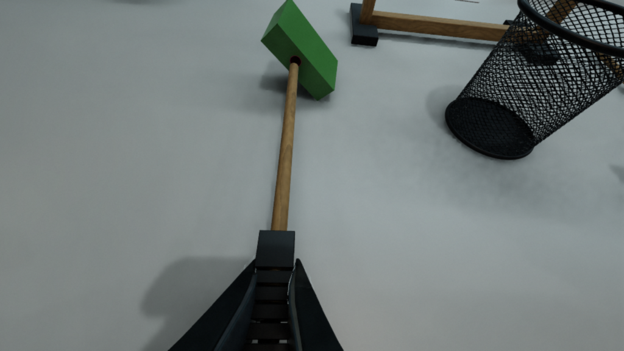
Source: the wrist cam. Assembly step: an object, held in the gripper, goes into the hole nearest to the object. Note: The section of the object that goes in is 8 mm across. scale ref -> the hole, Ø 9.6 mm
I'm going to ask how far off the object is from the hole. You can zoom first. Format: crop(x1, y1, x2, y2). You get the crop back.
crop(240, 20, 340, 120)
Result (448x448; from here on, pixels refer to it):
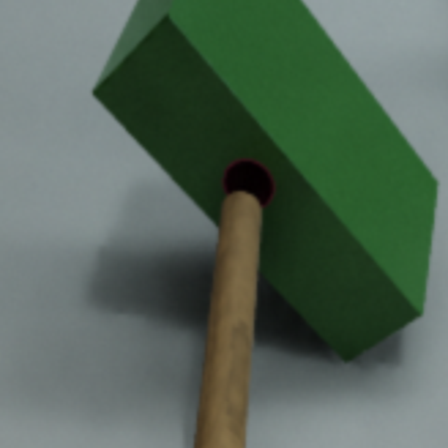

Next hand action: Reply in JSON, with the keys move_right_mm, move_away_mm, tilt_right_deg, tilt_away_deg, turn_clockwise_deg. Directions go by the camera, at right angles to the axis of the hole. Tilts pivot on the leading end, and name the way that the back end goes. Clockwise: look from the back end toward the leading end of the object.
{"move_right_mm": 0.0, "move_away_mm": -2.9, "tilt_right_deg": -6, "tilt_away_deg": 5, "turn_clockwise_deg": 0}
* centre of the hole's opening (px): [248, 185]
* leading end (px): [241, 208]
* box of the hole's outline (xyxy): [224, 161, 272, 208]
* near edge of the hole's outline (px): [255, 163]
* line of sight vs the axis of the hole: 32°
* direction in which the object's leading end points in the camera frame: [0.00, -0.81, 0.59]
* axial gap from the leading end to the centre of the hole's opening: 4 mm
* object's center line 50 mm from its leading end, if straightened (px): [191, 373]
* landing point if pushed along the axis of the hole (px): [244, 198]
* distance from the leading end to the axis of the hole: 3 mm
